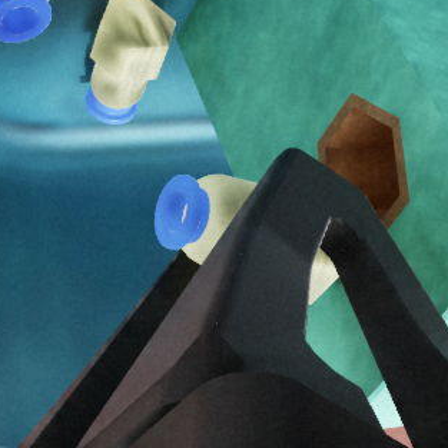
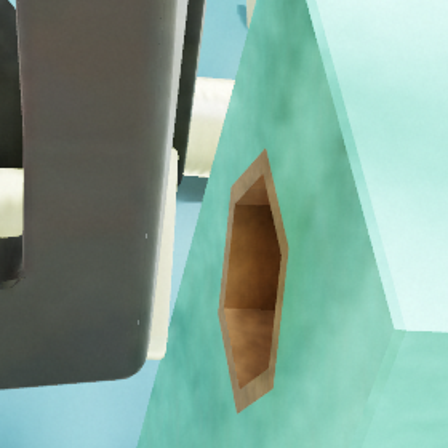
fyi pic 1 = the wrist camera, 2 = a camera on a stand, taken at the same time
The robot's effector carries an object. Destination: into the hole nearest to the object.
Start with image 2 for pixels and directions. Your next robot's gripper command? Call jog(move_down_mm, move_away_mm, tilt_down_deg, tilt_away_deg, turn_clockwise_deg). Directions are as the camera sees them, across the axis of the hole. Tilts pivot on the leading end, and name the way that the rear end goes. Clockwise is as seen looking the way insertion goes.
jog(2.1, 10.7, 1, -12, 0)
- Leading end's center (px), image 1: (315, 242)
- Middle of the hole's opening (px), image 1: (360, 170)
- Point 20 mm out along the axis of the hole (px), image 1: (254, 170)
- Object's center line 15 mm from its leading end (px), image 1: (235, 224)
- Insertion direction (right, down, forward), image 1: [0.86, 0.08, 0.51]
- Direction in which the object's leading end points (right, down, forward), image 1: [0.81, 0.28, 0.51]
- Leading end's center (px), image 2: (171, 255)
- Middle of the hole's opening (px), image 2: (251, 282)
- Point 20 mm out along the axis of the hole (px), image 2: (31, 273)
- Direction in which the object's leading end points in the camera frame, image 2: [0.99, 0.06, -0.14]
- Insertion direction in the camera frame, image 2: [1.00, 0.04, 0.06]
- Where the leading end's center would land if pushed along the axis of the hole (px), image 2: (283, 260)
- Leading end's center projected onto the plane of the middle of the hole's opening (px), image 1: (366, 240)

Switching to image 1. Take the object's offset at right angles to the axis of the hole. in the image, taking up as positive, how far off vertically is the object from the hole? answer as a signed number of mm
-10.9 mm

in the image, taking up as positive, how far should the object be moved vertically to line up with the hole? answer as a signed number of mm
+10.9 mm

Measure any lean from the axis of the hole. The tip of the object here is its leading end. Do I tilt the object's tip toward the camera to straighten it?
Yes.

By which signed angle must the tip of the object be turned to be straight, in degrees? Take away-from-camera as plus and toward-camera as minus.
-2.9°
